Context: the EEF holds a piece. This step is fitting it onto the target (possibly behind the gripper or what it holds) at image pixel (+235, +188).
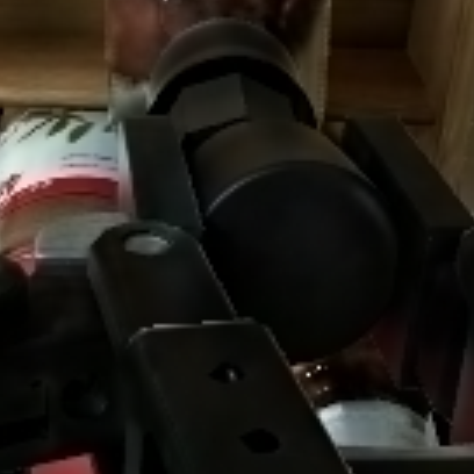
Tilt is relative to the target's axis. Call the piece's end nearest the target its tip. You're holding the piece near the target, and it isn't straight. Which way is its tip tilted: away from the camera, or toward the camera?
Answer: away
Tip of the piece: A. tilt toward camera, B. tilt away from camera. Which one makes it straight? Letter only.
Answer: A
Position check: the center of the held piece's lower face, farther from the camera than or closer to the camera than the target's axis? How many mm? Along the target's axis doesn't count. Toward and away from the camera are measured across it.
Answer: 2 mm farther
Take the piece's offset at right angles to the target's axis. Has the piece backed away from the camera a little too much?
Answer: Yes
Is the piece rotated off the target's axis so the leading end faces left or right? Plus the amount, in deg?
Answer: 7° left
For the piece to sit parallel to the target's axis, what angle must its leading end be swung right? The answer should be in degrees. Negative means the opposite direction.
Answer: 7
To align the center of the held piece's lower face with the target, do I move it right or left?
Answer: Left
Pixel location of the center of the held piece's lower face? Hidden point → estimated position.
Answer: [262, 210]
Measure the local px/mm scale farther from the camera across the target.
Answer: 6.4
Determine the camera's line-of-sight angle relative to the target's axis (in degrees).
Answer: 27
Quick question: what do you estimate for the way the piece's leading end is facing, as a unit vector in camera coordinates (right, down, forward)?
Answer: [-0.03, -0.36, 0.93]
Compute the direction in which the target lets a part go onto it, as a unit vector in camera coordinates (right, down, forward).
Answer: [0.06, -0.49, 0.87]
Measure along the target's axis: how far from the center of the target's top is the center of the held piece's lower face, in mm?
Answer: 4 mm
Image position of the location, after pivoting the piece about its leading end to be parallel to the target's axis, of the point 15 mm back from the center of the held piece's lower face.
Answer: [273, 267]
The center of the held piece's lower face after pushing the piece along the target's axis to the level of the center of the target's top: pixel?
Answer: [260, 197]
